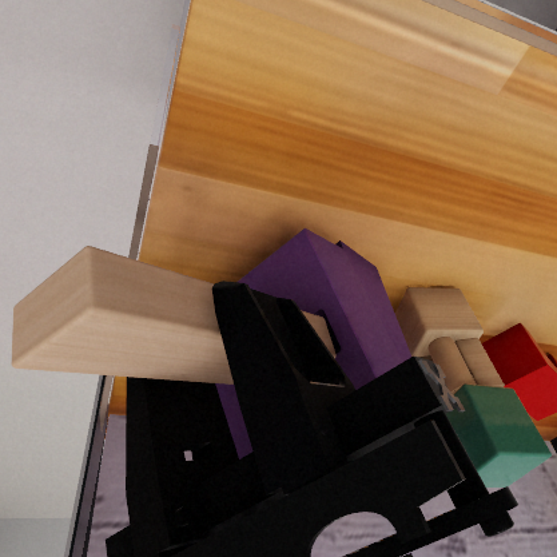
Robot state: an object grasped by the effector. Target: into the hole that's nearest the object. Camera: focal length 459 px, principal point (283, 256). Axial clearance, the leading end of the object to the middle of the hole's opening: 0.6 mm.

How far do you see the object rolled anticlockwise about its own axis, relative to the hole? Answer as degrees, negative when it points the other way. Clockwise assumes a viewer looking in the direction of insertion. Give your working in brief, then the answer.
Across its leading end, its midline runs from (292, 333) to (303, 373)
Matched to the hole, that would run from (290, 334) to (305, 372)
So it's rolled about 7° clockwise
Answer: -7
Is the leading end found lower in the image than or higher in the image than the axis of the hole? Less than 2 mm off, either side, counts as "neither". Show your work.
Leading end at (298, 352), hole at (298, 350)
Gap along the axis ≈ 0.6 mm
Pushed straight in, it lands at (299, 353)
Its miss has a component of 2.6 px toward the bottom of the picture
Scale that way ≈ 2.91 px/mm
Offset = 2.6 / 2.91 = 0.9 mm
Answer: neither
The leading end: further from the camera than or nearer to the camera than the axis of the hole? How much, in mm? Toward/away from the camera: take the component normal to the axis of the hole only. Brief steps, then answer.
Leading end at (298, 352), hole at (298, 350)
Gap along the axis ≈ 0.6 mm
Pushed straight in, it lands at (299, 353)
Its miss has a component of 0.6 px nearer to the camera
Scale that way ≈ 2.35 px/mm
Offset = 0.6 / 2.35 = 0.3 mm
Answer: Nearer, 0.3 mm
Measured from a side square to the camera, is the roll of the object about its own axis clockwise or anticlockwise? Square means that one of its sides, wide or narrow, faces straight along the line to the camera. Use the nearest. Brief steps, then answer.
Across its leading end, its midline runs from (292, 333) to (303, 373)
Square to the camera, that would run from (301, 331) to (294, 374)
So it's rolled about 30° anticlockwise
Answer: Anticlockwise
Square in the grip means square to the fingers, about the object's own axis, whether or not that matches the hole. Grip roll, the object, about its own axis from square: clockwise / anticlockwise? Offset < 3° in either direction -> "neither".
Clockwise
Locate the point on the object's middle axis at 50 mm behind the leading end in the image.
(191, 333)
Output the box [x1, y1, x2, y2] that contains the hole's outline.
[260, 307, 342, 392]
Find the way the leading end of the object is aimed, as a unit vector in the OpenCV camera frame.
[0.59, 0.26, 0.76]
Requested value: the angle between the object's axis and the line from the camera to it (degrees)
35°
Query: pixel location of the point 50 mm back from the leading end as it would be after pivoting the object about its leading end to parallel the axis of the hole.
(191, 334)
